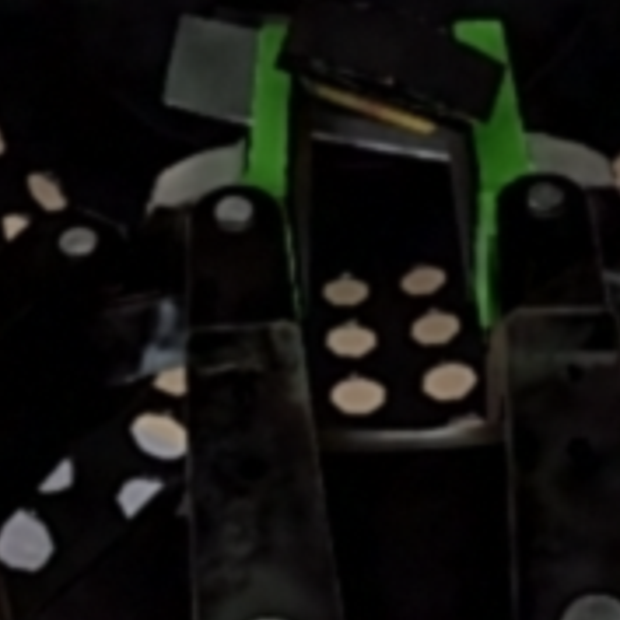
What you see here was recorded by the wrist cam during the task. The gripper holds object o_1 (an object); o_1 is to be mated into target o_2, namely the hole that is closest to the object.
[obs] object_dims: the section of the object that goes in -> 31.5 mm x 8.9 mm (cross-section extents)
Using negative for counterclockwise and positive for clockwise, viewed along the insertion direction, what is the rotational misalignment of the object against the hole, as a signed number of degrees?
+10°
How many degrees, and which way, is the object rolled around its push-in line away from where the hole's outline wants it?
10° clockwise.
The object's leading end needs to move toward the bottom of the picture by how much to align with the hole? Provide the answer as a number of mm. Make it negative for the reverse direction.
-0.2
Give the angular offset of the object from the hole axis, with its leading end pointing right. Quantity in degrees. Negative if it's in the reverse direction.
-1
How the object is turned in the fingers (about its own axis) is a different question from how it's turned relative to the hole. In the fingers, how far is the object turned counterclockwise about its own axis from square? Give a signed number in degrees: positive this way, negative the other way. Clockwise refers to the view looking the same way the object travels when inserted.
-22
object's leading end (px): (379, 94)
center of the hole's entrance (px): (380, 97)
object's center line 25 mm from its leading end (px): (385, 81)
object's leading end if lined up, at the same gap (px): (382, 93)
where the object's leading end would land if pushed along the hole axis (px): (378, 98)
